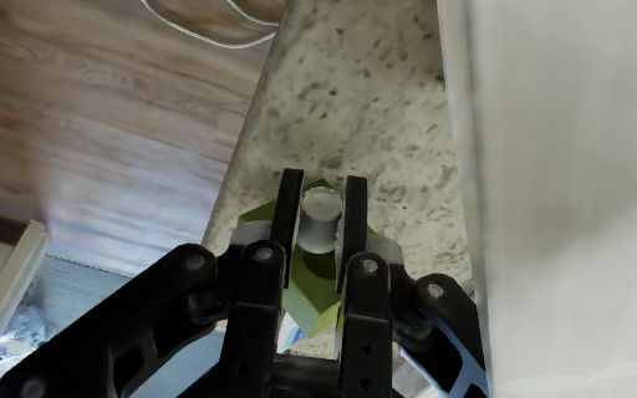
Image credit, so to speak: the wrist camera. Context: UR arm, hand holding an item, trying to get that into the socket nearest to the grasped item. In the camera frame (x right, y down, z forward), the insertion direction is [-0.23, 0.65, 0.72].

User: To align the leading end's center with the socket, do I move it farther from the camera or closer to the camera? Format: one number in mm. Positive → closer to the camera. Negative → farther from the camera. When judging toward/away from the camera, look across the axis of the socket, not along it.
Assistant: 1
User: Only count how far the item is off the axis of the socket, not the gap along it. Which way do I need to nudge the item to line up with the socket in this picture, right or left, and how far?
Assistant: Right, 7 mm
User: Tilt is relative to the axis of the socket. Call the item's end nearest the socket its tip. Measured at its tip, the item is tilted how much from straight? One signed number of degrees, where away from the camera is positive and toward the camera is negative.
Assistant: +7°
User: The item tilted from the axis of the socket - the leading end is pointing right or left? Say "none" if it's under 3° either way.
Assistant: right
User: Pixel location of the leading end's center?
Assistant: x=318, y=233
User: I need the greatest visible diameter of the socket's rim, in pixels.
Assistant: 54
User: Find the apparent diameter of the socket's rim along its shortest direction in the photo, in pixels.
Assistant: 42
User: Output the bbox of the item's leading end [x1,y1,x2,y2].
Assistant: [293, 213, 343, 254]
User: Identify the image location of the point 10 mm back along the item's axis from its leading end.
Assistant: x=320, y=217
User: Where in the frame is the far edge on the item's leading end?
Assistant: x=325, y=214
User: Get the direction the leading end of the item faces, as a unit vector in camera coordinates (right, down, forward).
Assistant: [-0.08, 0.61, 0.79]
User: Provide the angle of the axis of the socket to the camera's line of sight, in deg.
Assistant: 38
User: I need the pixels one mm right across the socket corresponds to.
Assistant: 2.7
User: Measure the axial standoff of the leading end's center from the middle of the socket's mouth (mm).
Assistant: 10
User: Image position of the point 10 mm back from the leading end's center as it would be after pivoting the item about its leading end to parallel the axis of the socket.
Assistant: x=324, y=216
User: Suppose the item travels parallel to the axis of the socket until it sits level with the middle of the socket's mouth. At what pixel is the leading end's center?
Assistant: x=312, y=249
